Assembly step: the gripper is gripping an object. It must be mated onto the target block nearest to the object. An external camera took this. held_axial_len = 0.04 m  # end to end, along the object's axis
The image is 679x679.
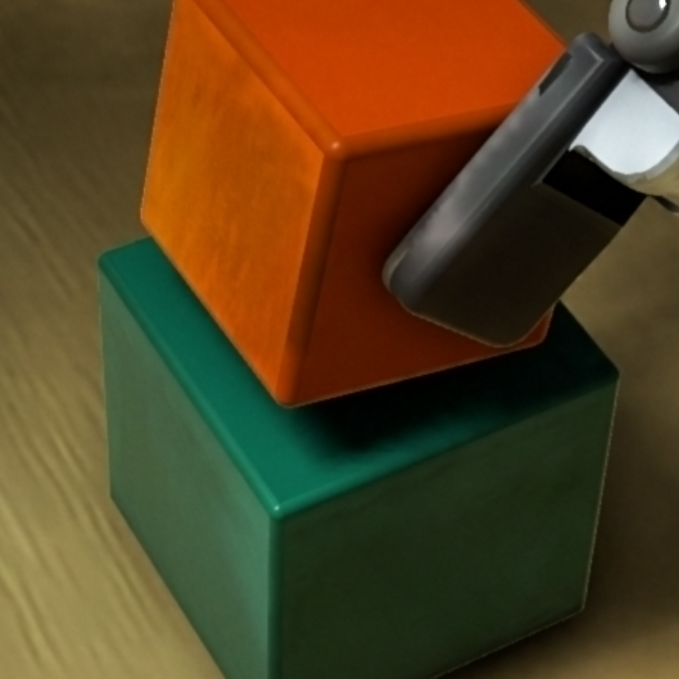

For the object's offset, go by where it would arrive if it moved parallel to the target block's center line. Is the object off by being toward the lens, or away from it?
Toward the lens, 1.8 mm.
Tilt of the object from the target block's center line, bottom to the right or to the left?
left
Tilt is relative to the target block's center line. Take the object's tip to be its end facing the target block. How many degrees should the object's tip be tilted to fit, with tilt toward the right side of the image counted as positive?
8°
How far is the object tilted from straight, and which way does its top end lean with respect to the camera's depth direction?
8 degrees, top end away from the camera
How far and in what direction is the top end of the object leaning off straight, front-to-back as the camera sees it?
8° away from the camera
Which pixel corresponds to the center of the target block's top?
[355, 309]
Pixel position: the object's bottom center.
[339, 285]
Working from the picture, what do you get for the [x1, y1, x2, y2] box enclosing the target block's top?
[92, 131, 627, 518]
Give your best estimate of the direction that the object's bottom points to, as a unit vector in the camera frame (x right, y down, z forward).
[-0.19, 0.79, 0.58]
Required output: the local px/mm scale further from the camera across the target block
5.6
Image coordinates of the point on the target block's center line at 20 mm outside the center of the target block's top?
[361, 198]
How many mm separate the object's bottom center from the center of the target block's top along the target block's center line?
6.4 mm
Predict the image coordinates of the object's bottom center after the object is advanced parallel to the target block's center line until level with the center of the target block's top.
[338, 319]
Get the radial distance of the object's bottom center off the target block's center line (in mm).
2.8
